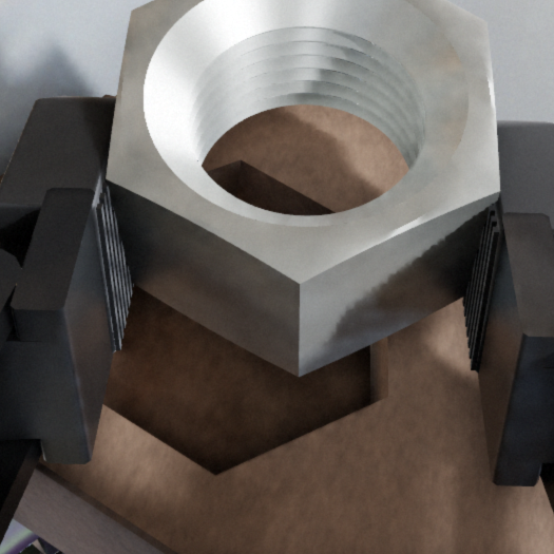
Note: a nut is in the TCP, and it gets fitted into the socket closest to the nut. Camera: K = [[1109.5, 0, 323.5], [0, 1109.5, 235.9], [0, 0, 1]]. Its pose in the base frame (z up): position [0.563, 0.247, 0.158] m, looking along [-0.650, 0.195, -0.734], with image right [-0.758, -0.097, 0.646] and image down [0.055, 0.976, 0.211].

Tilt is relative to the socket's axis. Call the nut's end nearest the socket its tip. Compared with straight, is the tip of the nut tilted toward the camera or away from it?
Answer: The tip is tilted 4° away from the camera.

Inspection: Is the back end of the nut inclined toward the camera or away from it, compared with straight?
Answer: The back end is inclined 4° toward the camera.

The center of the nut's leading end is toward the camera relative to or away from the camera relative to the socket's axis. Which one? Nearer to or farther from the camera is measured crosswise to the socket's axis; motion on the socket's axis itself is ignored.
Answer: away

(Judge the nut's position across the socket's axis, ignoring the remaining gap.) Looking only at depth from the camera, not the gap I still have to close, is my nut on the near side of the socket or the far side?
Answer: It's on the far side.

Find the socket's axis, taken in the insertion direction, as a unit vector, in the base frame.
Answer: [-0.40, 0.73, -0.55]

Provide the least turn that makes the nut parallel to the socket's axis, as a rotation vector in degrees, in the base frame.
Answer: [1, -4, -6]

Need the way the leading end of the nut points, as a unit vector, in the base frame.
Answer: [-0.50, 0.69, -0.52]

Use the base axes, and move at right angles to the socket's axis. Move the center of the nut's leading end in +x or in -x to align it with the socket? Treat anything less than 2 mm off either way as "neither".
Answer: +x

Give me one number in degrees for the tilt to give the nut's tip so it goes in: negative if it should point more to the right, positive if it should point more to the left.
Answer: +5°
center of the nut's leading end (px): [304, 209]
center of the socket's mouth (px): [229, 302]
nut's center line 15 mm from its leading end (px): [306, 118]
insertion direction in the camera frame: [-0.12, 0.58, 0.81]
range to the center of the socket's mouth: 11.7 cm
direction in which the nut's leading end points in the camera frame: [-0.02, 0.53, 0.85]
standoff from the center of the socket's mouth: 9.2 mm
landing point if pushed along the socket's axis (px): [295, 260]
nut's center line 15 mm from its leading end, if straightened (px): [322, 111]
